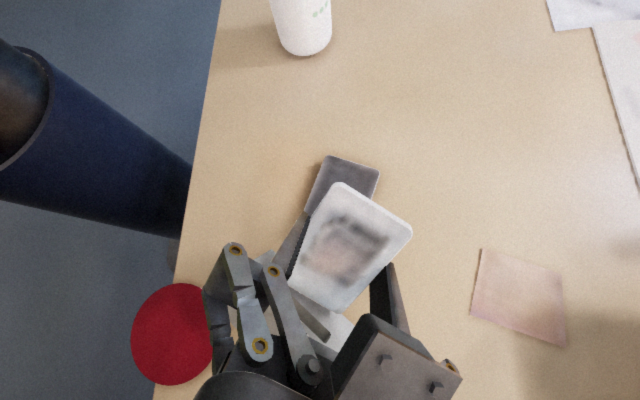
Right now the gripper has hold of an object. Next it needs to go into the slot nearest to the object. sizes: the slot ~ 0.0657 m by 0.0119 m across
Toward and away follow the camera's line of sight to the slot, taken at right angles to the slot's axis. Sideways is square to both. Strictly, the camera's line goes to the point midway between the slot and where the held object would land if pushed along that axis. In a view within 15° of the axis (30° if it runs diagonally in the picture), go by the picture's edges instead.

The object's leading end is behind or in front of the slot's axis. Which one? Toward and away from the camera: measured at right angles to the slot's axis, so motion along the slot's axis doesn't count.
behind
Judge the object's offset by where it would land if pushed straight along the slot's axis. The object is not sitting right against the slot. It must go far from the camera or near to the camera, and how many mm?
Near to the camera, by 9.7 mm.
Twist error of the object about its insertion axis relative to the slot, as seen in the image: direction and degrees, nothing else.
counterclockwise 19°
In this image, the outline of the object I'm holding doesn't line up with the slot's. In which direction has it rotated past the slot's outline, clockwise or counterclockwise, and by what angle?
Counterclockwise, 19°.
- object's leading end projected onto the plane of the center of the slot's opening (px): (301, 300)
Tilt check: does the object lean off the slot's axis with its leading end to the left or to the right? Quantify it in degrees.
1 deg left
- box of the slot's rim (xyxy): [261, 275, 332, 344]
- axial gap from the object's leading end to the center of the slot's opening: 9.2 mm
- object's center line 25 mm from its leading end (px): (323, 272)
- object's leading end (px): (307, 293)
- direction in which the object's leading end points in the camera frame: [-0.51, 0.76, 0.41]
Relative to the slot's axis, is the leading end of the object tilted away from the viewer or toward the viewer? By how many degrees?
1 deg toward
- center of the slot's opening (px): (296, 307)
